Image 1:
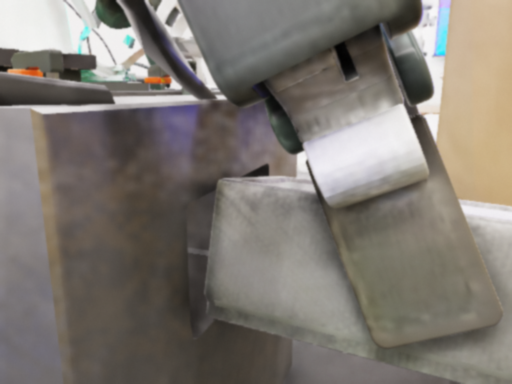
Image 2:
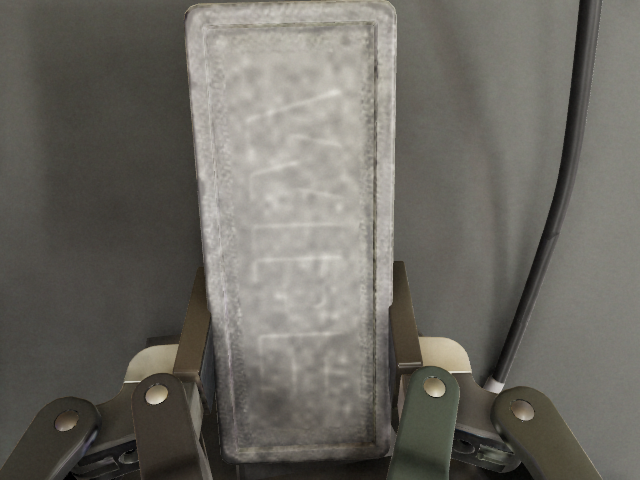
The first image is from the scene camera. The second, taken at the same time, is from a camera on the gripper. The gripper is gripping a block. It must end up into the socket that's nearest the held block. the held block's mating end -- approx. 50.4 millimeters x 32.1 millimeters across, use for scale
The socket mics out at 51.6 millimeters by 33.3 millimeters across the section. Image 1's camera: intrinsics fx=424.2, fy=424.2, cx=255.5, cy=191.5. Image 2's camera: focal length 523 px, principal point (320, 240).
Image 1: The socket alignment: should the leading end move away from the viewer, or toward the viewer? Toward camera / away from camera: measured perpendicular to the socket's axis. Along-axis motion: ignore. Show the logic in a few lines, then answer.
Image 1: leading end at (245, 231), socket at (236, 238)
Image 2: leading end at (306, 431), socket at (313, 432)
Let g be the gap along the axis, d the offset away from image 1's camera, and s the offset downward in image 1
s ≈ -2.0 mm
In image 1 it looks 2.1 mm out along the axis: 0.93 g + 0.38 d = 2.1
In image 2 it looks -2.3 mm across the axis (right is positive): -0.98 d + 0.18 s = -2.3
Solving: g = 1.4 mm, d = 2.0 mm
Answer: Toward
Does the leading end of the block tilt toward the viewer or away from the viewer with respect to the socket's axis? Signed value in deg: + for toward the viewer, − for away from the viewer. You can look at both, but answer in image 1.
1
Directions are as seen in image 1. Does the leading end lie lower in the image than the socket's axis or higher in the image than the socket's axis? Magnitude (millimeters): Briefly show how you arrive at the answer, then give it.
Leading end at (245, 231), socket at (236, 238)
Gap along the axis ≈ 1.4 mm
Pushed straight in, it lands at (240, 231)
Its miss has a component of 7.6 px toward the top of the picture
Scale that way ≈ 3.71 px/mm
Offset = 7.6 / 3.71 = 2.0 mm
Answer: Higher, 2.0 mm
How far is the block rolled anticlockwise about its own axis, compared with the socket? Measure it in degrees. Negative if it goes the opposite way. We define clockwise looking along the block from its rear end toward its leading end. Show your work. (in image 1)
Across its leading end, its midline runs from (238, 287) to (252, 175)
Matched to the socket, that would run from (242, 284) to (248, 176)
So it's rolled about 11° clockwise
Answer: -11
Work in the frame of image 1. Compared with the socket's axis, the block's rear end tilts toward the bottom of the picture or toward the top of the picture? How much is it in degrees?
Down, 3 degrees
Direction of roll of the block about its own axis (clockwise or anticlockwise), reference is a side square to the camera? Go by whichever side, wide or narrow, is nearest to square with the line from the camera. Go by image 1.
Anticlockwise
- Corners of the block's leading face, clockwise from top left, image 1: (213, 174), (278, 175), (266, 269), (197, 314)
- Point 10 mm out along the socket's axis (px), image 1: (271, 243)
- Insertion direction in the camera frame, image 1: [-0.93, -0.09, 0.35]
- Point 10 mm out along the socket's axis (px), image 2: (313, 406)
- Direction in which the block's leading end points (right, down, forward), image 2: [0.03, 0.96, 0.26]
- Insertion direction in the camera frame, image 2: [0.01, 0.95, 0.32]
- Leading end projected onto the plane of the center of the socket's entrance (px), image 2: (306, 435)
